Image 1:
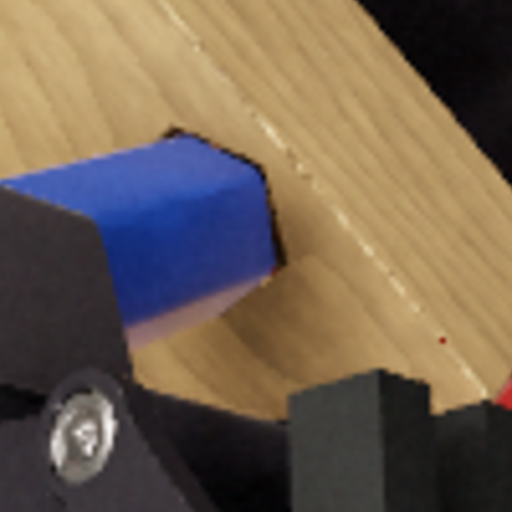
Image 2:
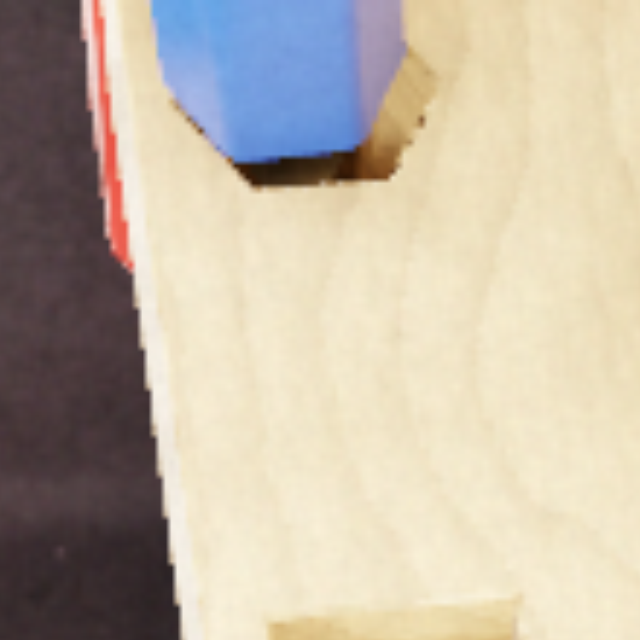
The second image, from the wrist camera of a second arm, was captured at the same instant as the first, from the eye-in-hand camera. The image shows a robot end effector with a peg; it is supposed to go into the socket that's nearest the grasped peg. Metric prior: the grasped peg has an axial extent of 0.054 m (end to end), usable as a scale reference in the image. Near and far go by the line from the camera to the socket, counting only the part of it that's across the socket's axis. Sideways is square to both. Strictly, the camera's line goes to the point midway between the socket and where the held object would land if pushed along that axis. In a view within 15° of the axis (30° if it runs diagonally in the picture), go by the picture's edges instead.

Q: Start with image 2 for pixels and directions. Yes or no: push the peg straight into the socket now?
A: No. Swing the peg's rear end 2.3° right and 10.9° away from the camera, pivoting on its leading end. Move the peg 0.14 cm right. Then slide it straight in.
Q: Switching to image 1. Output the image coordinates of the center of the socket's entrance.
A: (197, 220)
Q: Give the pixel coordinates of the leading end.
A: (201, 225)
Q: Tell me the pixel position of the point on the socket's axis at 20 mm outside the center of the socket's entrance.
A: (92, 302)
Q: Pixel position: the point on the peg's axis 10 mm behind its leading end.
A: (142, 244)
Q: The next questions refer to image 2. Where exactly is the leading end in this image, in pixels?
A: (283, 65)
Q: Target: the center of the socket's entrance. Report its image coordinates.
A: (305, 93)
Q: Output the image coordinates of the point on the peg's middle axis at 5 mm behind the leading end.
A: (279, 22)
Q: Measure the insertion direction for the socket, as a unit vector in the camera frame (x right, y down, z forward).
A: [-0.07, 0.44, 0.89]
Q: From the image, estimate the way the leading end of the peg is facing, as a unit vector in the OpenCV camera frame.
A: [-0.04, 0.26, 0.96]
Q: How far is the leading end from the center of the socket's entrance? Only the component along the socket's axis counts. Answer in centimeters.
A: 0.22 cm
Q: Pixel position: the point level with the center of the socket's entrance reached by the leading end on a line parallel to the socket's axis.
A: (283, 88)
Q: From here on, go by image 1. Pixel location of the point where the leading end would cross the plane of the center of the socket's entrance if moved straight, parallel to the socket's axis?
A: (212, 217)
